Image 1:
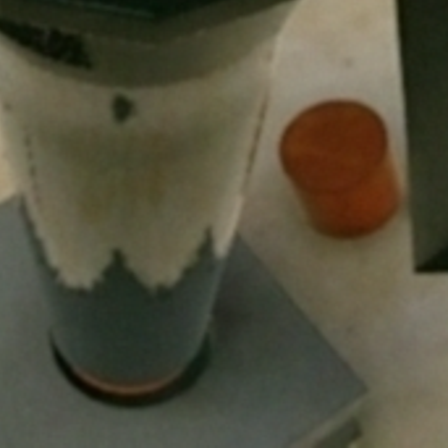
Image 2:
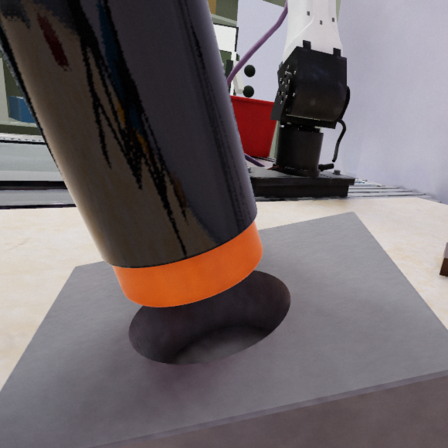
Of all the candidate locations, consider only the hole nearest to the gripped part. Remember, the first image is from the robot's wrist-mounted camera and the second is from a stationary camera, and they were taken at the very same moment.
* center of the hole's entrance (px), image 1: (132, 333)
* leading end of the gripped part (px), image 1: (128, 328)
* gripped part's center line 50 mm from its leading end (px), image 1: (128, 268)
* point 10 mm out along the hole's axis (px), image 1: (131, 321)
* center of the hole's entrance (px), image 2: (210, 309)
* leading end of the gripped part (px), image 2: (195, 269)
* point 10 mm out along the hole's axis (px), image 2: (199, 271)
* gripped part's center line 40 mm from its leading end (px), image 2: (124, 68)
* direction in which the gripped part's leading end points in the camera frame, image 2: [0.20, 0.83, 0.51]
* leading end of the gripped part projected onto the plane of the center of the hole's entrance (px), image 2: (206, 306)
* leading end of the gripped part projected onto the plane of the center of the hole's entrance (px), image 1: (129, 339)

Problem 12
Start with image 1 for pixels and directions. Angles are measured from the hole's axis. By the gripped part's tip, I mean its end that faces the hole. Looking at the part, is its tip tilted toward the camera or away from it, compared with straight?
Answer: away

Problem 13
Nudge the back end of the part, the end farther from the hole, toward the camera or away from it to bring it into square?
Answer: Away from it

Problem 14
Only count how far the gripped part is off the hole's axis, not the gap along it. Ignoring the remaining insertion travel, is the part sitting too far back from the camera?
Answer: No.

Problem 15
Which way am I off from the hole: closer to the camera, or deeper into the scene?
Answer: Closer to the camera.

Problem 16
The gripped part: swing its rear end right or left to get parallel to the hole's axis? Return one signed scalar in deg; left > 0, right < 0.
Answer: +1

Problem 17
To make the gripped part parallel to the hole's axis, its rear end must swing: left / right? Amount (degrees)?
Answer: left, 1 degree

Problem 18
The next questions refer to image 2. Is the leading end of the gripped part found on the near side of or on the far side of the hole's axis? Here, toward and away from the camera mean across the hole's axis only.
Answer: far side
